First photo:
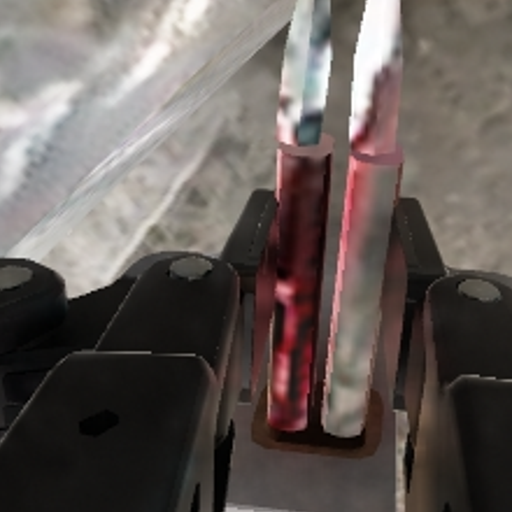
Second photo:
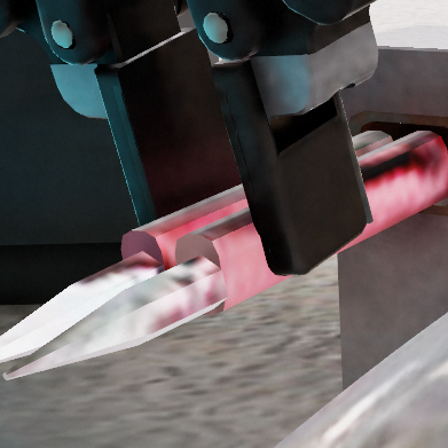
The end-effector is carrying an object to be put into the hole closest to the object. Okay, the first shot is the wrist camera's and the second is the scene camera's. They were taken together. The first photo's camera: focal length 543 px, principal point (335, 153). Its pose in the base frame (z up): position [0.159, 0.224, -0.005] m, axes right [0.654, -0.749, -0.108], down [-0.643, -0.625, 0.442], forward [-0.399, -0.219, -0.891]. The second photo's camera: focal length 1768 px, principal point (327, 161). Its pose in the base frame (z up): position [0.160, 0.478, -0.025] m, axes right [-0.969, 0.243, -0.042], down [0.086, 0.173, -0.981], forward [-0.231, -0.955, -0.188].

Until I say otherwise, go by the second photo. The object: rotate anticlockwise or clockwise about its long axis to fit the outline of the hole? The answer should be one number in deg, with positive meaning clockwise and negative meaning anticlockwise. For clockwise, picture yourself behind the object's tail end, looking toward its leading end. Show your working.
Across its leading end, its midline runs from (398, 130) to (409, 200)
Matched to the hole, that would run from (400, 130) to (407, 199)
So it's rolled about 5° anticlockwise
Answer: 5

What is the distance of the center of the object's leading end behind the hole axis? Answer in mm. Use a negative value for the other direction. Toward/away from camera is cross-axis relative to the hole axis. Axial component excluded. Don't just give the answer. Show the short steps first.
The second photo: leading end at (403, 165), hole at (408, 163)
The first photo: leading end at (317, 409), hole at (318, 415)
Let g be the gap along the axis, d the offset away from the second photo's camera, and s the offset downward in the second photo
s ≈ 0.1 mm
In the second photo it looks 0.9 mm out along the axis: 0.58 g + 0.82 d = 0.9
In the first photo it looks -0.3 mm across the axis (right is positive): 0.98 d - 0.21 s = -0.3
Solving: g = 2.0 mm, d = -0.3 mm
Answer: -0.3

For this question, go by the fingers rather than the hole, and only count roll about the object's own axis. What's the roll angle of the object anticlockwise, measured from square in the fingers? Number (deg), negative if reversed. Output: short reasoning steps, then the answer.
Across its leading end, its midline runs from (398, 130) to (409, 200)
Square in the fingers, that would run from (398, 130) to (409, 200)
So it's rolled about 0°
Answer: 0

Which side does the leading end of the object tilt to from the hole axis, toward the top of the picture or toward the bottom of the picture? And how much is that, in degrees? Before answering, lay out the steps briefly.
Leading end at (403, 165)
50 mm back along its center line: (227, 247)
If it were straight, that would be at (237, 219)
The difference has a component of 24.4 px toward the bottom of the picture
At about 6.01 px/mm, that's 24.4 / 6.01 = 4.1 mm
Its tail end leans asin(4.1 / 50) = 5° that way, so its leading end points toward the top of the picture
Answer: Up, 5°

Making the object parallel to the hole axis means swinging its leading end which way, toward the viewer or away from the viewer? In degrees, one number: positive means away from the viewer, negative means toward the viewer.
5

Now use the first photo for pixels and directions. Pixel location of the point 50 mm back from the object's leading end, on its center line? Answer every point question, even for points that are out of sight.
(336, 212)

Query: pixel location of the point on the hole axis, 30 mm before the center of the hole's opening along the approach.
(319, 315)

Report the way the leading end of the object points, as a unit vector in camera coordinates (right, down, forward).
[-0.09, 0.93, 0.35]

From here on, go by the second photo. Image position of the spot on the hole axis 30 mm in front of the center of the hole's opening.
(314, 193)

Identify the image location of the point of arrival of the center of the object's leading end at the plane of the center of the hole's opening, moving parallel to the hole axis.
(409, 163)

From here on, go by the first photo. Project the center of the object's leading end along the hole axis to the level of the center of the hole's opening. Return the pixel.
(317, 415)

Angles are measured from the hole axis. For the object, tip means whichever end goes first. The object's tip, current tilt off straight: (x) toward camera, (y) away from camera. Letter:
x
